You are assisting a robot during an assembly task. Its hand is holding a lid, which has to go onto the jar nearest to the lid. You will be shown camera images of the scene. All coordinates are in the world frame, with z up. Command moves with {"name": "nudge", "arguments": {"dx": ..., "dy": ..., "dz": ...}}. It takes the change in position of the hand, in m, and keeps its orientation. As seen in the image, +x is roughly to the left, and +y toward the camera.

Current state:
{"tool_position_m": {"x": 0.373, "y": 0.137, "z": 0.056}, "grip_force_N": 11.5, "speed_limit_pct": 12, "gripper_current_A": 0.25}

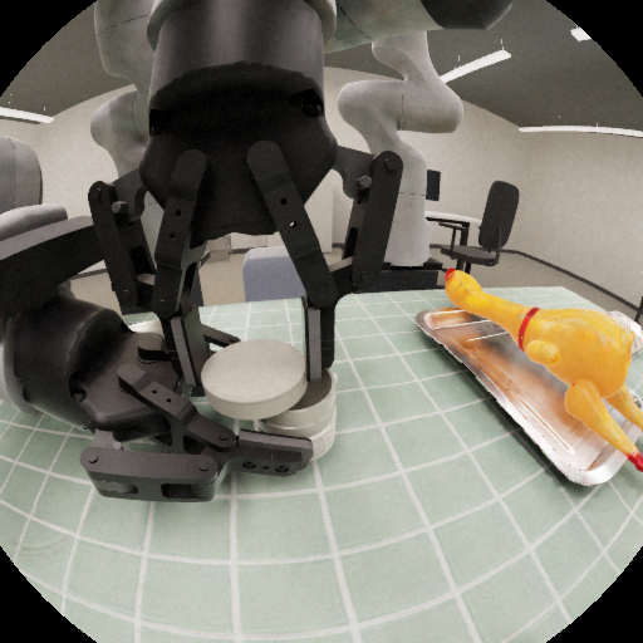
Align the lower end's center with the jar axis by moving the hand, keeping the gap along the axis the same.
{"name": "nudge", "arguments": {"dx": -0.019, "dy": -0.002, "dz": 0.000}}

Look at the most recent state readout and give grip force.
11.5 N
